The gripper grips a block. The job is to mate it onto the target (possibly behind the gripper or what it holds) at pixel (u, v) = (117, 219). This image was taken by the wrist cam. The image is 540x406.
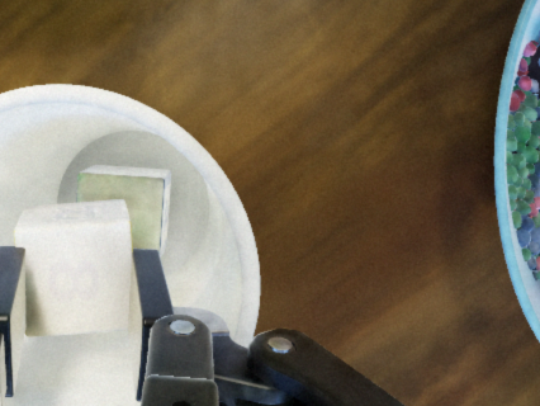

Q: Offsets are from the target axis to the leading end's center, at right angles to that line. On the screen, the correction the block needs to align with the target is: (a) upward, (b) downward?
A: (a) upward
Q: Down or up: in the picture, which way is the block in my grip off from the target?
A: down
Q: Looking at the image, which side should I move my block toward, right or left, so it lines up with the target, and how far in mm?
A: Right, 6.1 mm
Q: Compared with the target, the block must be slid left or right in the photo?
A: Right
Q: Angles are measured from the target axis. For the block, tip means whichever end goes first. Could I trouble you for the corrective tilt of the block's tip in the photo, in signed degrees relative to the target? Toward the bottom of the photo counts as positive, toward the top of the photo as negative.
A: +2°
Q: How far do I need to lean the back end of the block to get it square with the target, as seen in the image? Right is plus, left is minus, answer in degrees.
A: -12°
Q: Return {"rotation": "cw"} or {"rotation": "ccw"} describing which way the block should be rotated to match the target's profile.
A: {"rotation": "cw"}
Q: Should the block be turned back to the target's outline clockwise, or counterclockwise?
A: clockwise
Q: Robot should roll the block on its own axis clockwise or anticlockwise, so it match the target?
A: clockwise
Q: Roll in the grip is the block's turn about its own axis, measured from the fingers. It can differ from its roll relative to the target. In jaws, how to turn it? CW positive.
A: +6°
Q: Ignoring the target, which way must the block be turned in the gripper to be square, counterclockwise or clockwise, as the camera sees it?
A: It must be turned clockwise in the gripper.
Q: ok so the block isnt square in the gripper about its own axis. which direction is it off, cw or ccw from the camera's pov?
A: ccw
